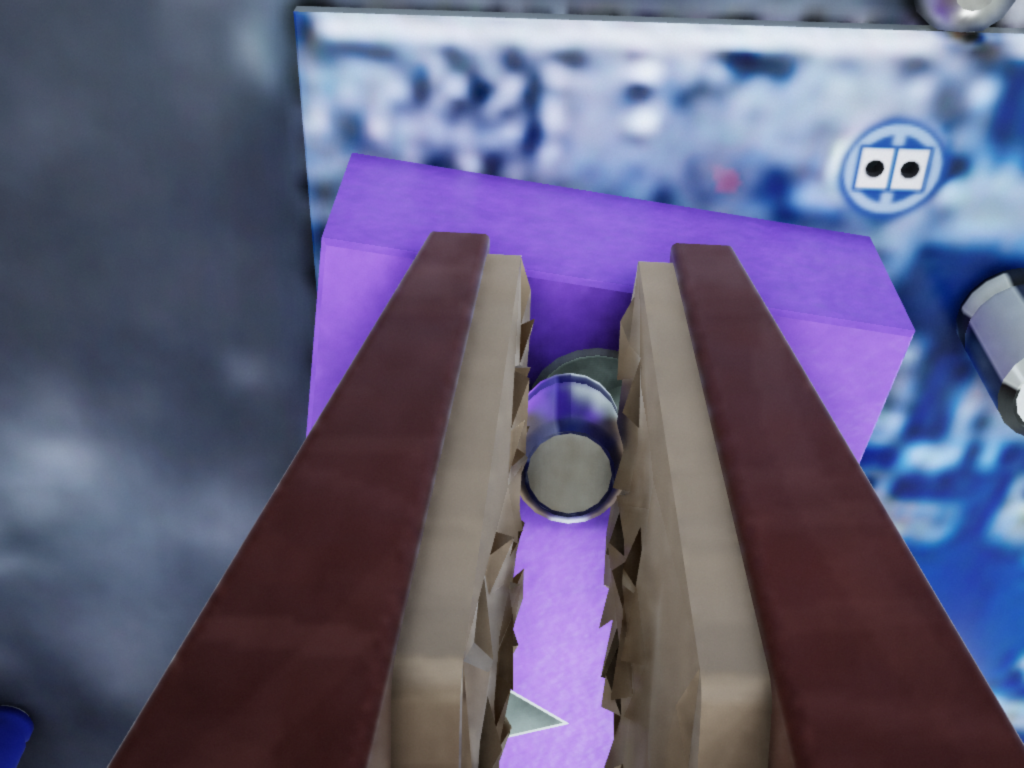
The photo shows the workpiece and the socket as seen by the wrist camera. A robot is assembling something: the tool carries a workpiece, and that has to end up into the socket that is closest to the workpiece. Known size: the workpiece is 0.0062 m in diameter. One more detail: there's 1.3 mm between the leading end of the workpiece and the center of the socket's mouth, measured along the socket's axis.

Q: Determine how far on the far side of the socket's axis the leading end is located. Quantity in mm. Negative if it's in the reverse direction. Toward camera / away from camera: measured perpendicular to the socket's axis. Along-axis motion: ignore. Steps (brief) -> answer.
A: Leading end at (569, 418), socket at (595, 403)
Gap along the axis ≈ 1.3 mm
Pushed straight in, it lands at (568, 406)
Its miss has a component of 2.3 px to the far side
Scale that way ≈ 12.57 px/mm
Offset = 2.3 / 12.57 = 0.2 mm
Answer: +0.2
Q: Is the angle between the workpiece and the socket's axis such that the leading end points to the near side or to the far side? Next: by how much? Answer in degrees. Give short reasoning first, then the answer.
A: Leading end at (569, 418)
10 mm back along its center line: (569, 468)
If it were straight, that would be at (570, 521)
The difference has a component of 46.1 px to the near side
At about 13.69 px/mm, that's 46.1 / 13.69 = 3.4 mm
Its tail end leans asin(3.4 / 10) = 20° that way, so its leading end points to the far side
Answer: far side, 20°
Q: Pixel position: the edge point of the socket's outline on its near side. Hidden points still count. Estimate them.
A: (593, 355)
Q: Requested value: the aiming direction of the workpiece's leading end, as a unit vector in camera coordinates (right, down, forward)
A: [0.05, -0.25, 0.97]
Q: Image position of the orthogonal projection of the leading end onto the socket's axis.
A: (595, 415)
